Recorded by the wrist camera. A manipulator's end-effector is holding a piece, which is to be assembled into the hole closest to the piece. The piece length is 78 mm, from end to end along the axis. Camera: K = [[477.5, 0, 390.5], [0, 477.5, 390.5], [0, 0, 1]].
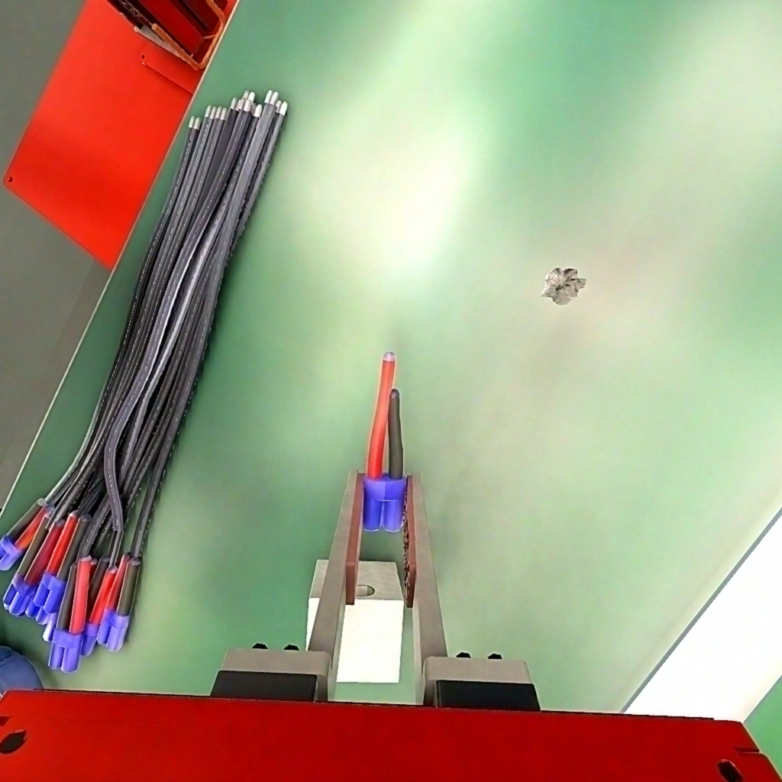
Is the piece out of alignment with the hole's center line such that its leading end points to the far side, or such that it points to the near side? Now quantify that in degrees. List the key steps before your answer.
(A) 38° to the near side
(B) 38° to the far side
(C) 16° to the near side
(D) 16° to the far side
If it were straight, the piece would be seen about 73° from end-on
It's seen about 57° from end-on
Its back end leans 73 - 57 = 16° to the near side, so its leading end points to the far side
Answer: D
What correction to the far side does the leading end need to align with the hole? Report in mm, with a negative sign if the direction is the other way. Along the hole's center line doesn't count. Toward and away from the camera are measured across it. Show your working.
Leading end at [381, 526], hole at [351, 590]
Gap along the axis ≈ 34.5 mm
Pushed straight in, it lands at [376, 604]
Its miss has a component of 12.9 px to the near side
Scale that way ≈ 1.02 px/mm
Offset = 12.9 / 1.02 = 12.6 mm
Answer: +12.6
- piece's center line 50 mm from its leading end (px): [388, 419]
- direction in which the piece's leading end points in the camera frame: [-0.06, 0.95, 0.29]
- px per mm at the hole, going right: 2.2
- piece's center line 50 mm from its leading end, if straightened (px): [388, 412]
